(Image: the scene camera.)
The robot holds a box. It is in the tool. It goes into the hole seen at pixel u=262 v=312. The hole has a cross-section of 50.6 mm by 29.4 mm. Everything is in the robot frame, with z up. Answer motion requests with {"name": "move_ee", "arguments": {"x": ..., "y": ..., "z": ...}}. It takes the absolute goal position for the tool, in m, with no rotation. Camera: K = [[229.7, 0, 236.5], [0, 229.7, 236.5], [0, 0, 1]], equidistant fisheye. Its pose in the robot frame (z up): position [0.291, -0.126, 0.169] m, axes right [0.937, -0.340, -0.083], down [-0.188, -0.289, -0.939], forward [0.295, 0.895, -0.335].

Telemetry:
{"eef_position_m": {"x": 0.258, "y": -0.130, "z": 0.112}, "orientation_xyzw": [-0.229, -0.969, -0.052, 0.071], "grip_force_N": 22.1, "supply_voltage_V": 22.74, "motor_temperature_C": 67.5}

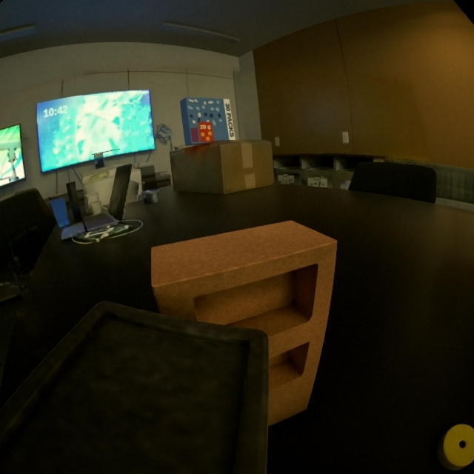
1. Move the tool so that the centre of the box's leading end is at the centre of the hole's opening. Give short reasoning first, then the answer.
Now at {"x": 0.258, "y": -0.130, "z": 0.112}
Move by {"x": 0.033, "y": 0.013, "z": -0.005}
x: 0.258 + 0.033 = 0.291
y: -0.130 + 0.013 = -0.117
z: 0.112 - 0.005 = 0.107
Answer: {"name": "move_ee", "arguments": {"x": 0.291, "y": -0.117, "z": 0.107}}
